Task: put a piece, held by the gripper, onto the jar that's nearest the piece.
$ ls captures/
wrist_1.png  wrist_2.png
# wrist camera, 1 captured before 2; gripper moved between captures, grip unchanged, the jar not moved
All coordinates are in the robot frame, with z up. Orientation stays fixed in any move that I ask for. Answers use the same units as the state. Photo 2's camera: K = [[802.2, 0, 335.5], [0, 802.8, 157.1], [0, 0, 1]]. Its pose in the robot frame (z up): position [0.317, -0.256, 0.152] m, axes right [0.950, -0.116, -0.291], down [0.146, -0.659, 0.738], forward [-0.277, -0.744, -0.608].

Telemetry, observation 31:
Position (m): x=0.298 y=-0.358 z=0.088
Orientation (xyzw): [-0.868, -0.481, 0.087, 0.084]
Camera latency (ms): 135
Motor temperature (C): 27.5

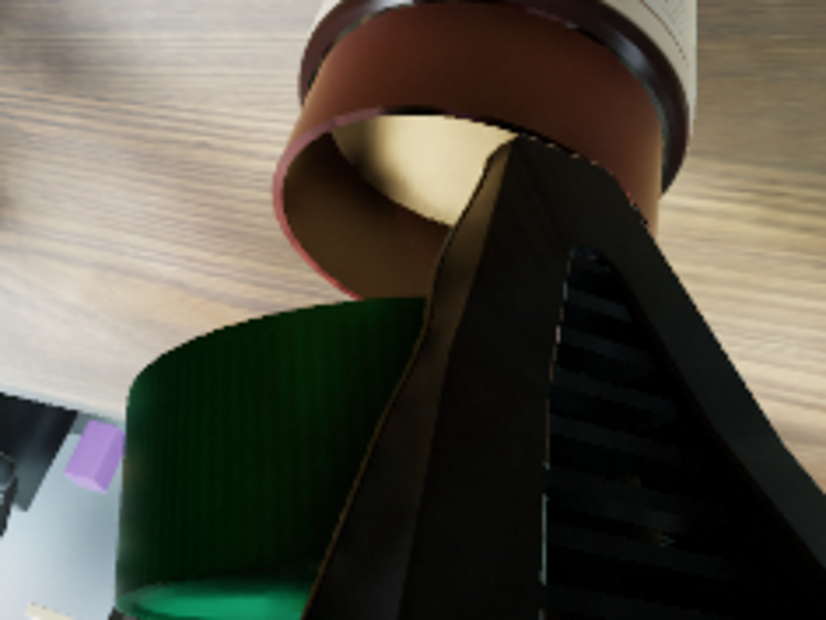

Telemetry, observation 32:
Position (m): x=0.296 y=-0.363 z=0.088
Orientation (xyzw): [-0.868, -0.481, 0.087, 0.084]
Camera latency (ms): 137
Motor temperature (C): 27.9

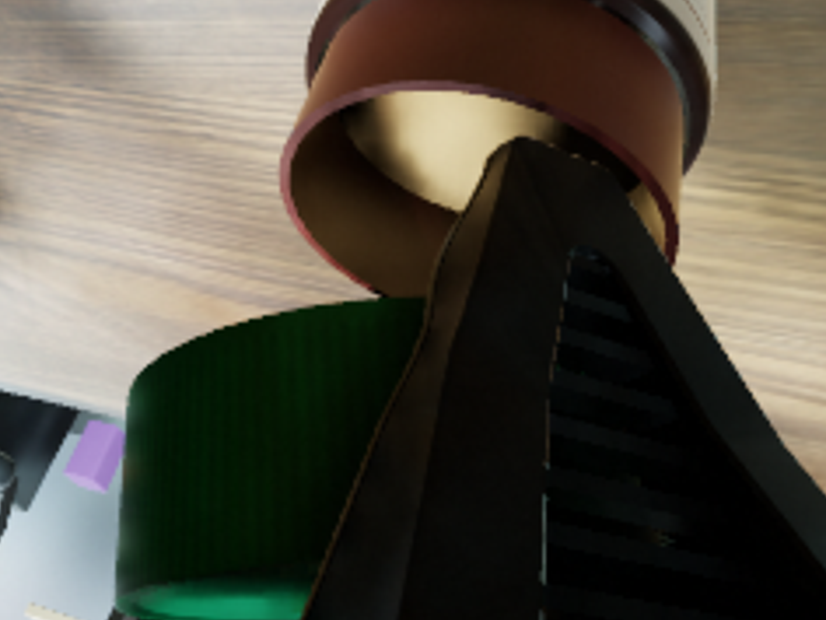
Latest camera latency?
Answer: 137 ms
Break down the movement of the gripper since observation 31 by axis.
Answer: x=-0.002 y=-0.005 z=0.000
